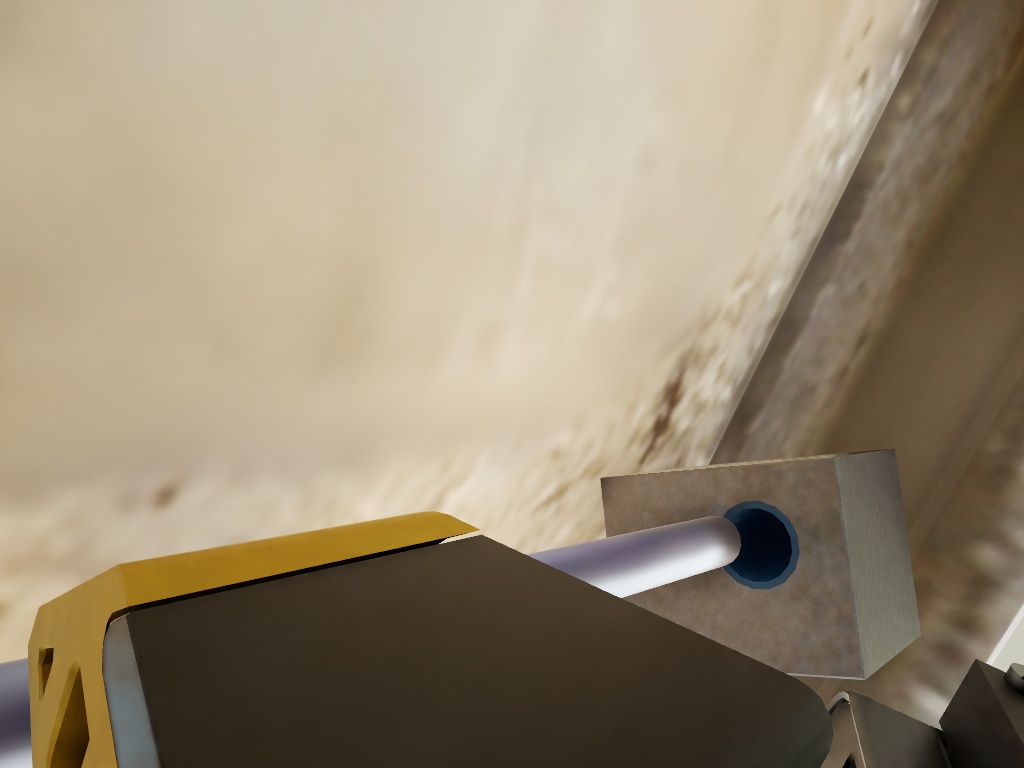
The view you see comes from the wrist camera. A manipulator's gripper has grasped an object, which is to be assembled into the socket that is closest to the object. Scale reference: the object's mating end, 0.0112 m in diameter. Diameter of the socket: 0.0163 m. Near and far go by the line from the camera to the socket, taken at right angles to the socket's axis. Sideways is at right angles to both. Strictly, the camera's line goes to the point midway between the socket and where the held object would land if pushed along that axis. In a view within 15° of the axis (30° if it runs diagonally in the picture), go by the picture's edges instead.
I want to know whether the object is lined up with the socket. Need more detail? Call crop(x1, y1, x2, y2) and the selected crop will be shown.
crop(630, 420, 850, 640)
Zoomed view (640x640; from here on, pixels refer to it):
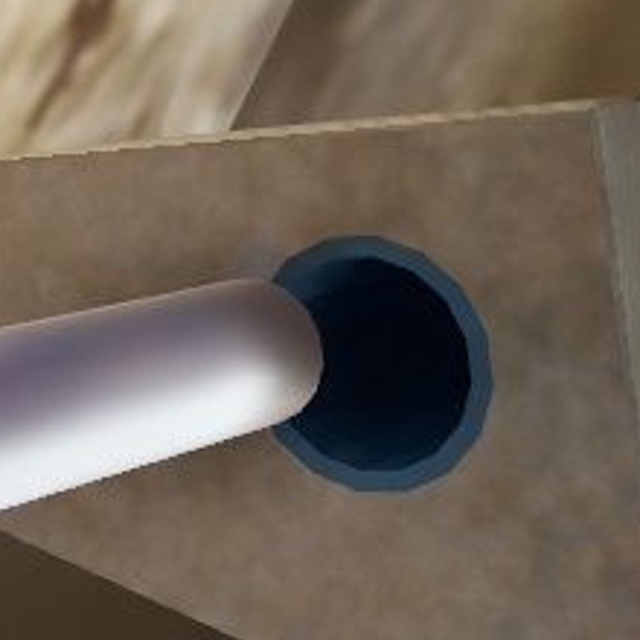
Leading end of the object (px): (255, 351)
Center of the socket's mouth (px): (366, 363)
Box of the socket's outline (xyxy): [268, 257, 469, 470]
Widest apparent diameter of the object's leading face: 150 px
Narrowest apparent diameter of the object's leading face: 129 px
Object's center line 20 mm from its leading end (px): (131, 383)
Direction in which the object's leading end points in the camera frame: [0.63, 0.02, 0.78]
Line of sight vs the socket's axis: 25°
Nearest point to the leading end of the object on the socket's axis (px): (349, 369)
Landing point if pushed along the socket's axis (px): (272, 346)
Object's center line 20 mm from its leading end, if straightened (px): (133, 385)
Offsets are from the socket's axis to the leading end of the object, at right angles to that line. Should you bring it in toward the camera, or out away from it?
In toward the camera
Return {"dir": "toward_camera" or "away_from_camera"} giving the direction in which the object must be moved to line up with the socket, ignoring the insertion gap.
{"dir": "toward_camera"}
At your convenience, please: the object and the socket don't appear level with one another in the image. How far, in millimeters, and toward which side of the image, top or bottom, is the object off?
Toward the top, 3 mm
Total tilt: 1°
